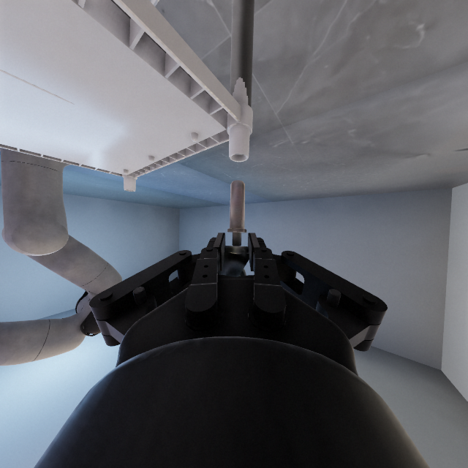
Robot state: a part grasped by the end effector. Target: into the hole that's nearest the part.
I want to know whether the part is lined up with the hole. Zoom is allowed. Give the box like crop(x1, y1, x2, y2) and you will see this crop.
crop(170, 150, 280, 260)
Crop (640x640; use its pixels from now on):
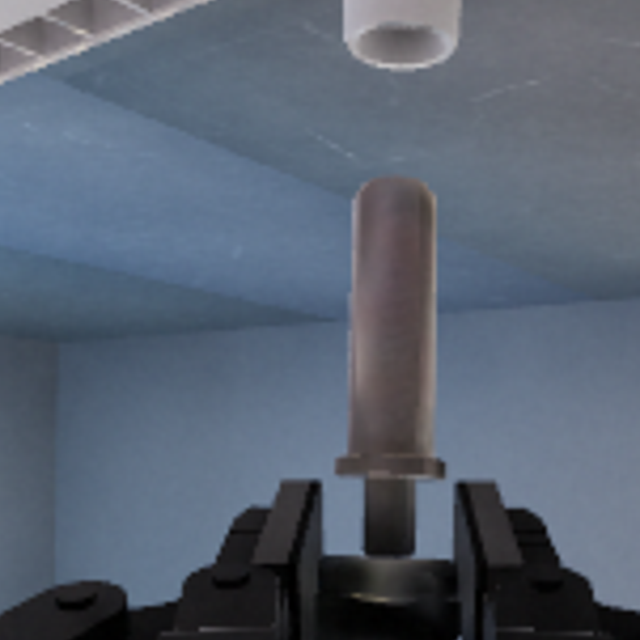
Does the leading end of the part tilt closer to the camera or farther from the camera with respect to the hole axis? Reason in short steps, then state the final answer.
If it were straight, the part would be seen about 74° from end-on
It's seen about 69° from end-on
Its tail end leans 74 - 69 = 5° closer to the camera, so its leading end points farther from the camera
Answer: farther
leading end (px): x=395, y=188
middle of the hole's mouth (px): x=400, y=46
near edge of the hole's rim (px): x=401, y=25
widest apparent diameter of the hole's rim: 86 px
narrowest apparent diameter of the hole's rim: 39 px
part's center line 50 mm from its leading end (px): x=385, y=473
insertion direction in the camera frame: [0.03, -1.00, -0.04]
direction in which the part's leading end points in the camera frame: [0.04, -1.00, 0.05]
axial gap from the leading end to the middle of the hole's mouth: 25.7 mm
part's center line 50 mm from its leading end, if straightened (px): x=387, y=474
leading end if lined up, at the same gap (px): x=396, y=193
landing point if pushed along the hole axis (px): x=399, y=38
